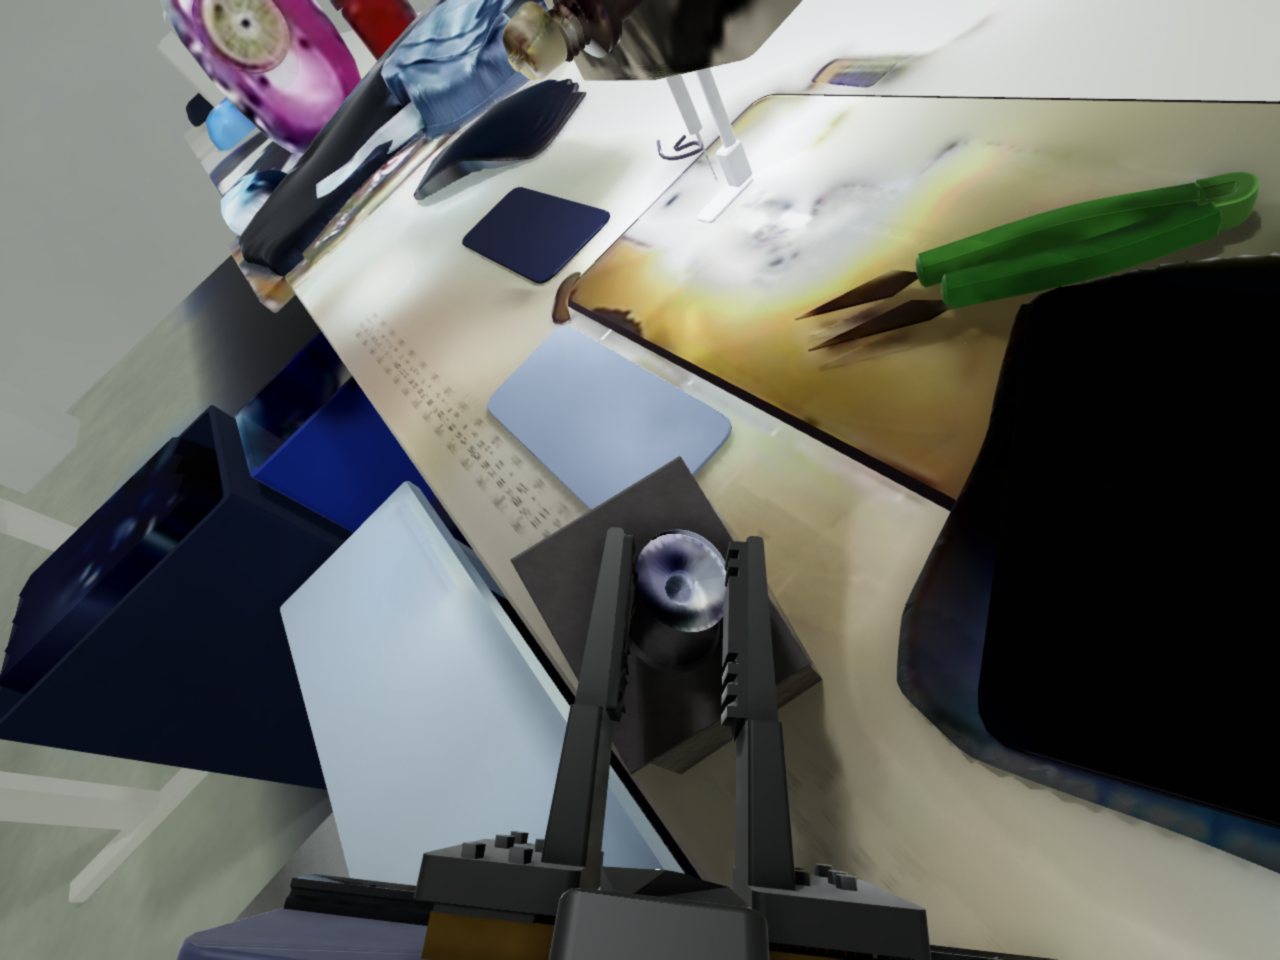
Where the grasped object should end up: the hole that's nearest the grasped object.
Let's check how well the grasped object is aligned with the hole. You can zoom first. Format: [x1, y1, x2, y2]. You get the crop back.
[590, 400, 880, 690]
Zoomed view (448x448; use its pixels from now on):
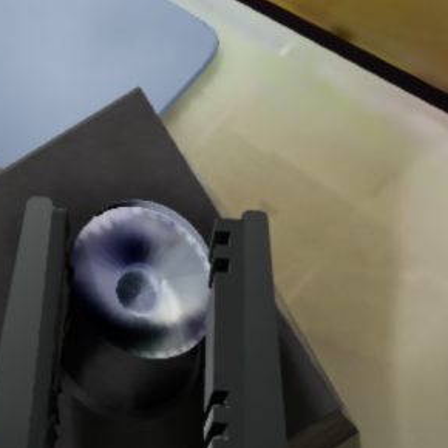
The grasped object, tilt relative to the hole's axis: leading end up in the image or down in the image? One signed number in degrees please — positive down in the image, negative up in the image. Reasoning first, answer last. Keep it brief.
Leading end at x=147, y=271
10 mm back along its center line: x=145, y=290
If it were straight, that would be at x=147, y=274
The difference has a component of 16.3 px down in the image
At about 6.72 px/mm, that's 16.3 / 6.72 = 2.4 mm
Its back end leans asin(2.4 / 10) = 14° that way, so its leading end points up in the image
Answer: -14
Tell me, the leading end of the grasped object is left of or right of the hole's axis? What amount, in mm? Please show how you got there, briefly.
Leading end at x=147, y=271, hole at x=120, y=334
Gap along the axis ≈ 4.8 mm
Pushed straight in, it lands at x=147, y=270
Its miss has a component of 27.5 px right
Scale that way ≈ 6.02 px/mm
Offset = 27.5 / 6.02 = 4.6 mm
Answer: Right, 4.6 mm
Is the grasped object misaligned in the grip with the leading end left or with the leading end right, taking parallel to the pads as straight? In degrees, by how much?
Right, 1°
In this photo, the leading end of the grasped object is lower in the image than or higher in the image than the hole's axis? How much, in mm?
Higher, 10.5 mm
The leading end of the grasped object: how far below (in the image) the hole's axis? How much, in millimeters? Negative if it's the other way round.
-10.5
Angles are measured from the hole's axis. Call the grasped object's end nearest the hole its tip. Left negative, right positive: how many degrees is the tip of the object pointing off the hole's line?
2°
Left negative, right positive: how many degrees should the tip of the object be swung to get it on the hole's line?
-2°
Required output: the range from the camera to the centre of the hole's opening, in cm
15.6 cm
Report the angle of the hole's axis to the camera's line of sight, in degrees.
6°
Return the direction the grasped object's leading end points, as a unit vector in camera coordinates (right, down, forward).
[0.10, -0.12, 0.99]
